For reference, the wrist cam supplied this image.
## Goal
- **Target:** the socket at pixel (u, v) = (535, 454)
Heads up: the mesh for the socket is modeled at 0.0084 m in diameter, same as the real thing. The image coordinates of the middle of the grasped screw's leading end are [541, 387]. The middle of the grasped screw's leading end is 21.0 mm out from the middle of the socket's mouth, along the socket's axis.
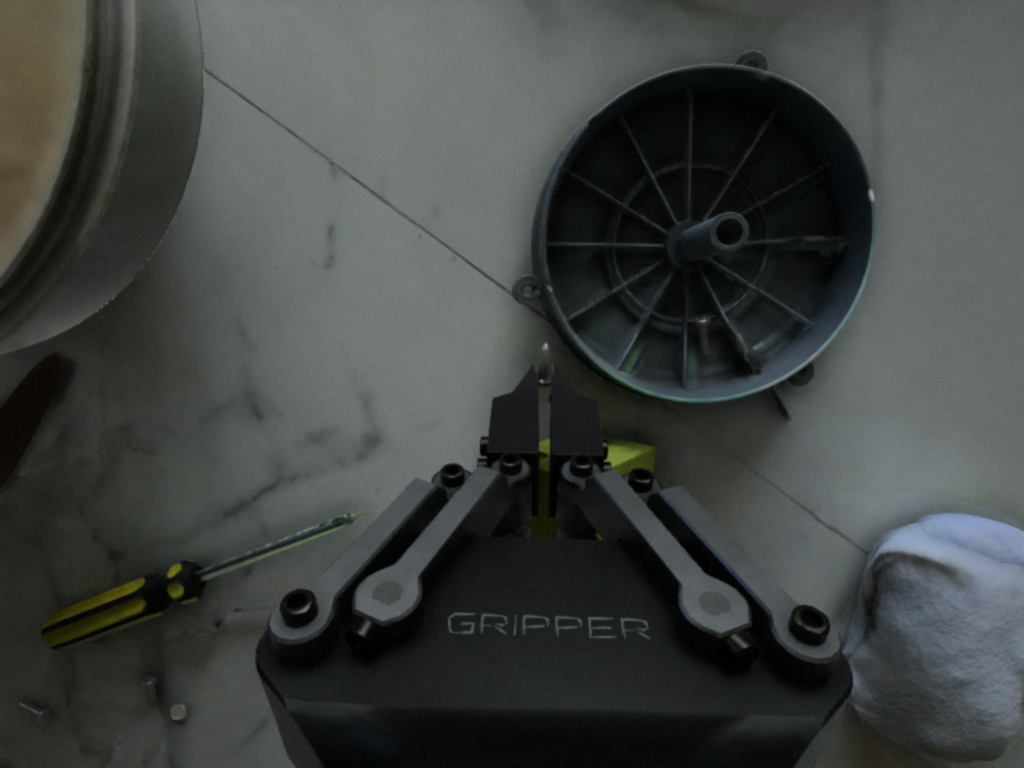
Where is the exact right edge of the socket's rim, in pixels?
[548, 455]

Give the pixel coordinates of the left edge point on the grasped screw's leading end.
[532, 386]

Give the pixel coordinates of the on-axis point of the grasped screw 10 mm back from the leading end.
[544, 357]

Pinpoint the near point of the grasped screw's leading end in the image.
[541, 388]

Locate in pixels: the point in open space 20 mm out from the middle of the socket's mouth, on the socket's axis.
[540, 394]

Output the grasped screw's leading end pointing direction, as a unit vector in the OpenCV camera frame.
[-0.10, 0.99, 0.14]

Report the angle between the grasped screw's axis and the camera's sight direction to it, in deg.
82.2°

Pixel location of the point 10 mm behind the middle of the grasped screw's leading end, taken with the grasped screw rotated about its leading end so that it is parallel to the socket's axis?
[543, 357]

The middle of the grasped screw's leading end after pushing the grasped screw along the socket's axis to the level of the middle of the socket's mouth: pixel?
[536, 448]

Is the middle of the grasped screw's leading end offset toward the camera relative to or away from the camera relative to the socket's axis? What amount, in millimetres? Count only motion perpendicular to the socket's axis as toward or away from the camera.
Away, 8 mm

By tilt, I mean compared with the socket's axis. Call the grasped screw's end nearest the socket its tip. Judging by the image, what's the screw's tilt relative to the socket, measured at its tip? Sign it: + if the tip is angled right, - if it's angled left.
-2.2°

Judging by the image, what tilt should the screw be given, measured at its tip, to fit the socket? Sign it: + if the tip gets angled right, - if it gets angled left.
2.2°

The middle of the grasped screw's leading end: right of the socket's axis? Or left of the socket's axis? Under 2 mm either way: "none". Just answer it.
none

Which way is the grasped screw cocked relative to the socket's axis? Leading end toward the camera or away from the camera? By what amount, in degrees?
Toward, 1.7°
